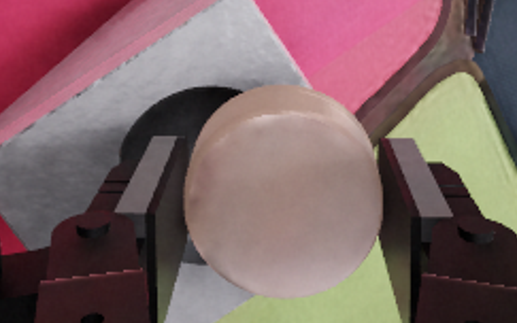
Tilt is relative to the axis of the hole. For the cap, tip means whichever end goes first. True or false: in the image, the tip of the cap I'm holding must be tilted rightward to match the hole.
False
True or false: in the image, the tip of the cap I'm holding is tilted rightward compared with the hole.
True
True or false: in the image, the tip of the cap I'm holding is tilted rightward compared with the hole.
True
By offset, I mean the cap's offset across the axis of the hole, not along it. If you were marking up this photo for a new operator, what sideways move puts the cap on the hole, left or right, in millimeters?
Left, 16 mm
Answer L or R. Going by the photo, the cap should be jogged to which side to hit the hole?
L
